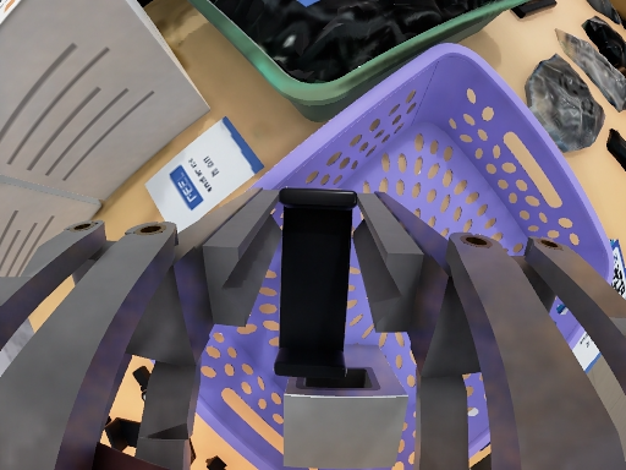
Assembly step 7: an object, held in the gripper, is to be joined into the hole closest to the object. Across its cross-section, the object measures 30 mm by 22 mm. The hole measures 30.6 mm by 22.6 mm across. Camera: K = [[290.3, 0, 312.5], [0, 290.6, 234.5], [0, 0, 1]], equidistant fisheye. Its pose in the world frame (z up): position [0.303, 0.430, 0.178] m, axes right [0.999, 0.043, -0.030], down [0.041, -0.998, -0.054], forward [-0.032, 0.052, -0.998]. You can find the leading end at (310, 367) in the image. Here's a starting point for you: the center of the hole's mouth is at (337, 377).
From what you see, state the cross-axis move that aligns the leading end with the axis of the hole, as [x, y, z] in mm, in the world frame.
[12.7, 0.0, -7.0]

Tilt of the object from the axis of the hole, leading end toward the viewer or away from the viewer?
away

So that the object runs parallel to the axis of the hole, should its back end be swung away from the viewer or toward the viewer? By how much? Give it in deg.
5° away

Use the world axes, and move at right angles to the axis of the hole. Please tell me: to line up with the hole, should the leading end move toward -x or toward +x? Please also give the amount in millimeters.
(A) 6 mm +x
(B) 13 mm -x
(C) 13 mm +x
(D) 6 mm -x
C

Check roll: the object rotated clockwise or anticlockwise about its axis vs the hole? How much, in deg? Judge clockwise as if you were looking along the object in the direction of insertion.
1° anticlockwise

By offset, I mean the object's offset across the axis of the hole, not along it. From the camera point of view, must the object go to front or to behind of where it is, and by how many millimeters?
To behind, 7 mm

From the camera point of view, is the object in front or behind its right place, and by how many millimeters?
In front, 7 mm

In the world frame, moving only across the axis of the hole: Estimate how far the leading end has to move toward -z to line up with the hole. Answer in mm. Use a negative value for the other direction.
7

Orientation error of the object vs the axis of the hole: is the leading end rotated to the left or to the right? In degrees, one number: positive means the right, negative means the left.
-1

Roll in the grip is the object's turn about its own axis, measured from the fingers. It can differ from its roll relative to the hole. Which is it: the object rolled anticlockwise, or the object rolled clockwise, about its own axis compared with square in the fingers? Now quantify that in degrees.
1° anticlockwise

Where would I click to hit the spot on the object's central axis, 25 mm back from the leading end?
(312, 314)

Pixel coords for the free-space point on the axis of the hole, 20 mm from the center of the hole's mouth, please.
(339, 338)

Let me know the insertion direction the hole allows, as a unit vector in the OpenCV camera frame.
[-0.04, 1.00, -0.05]

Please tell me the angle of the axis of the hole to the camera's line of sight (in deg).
65

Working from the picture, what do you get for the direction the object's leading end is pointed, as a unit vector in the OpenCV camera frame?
[-0.05, 1.00, 0.03]

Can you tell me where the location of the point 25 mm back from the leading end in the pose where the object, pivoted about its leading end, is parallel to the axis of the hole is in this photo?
(312, 313)

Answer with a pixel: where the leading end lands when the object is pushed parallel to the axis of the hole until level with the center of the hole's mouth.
(309, 382)

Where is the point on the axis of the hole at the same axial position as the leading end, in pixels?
(338, 362)

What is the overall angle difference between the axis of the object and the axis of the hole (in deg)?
5
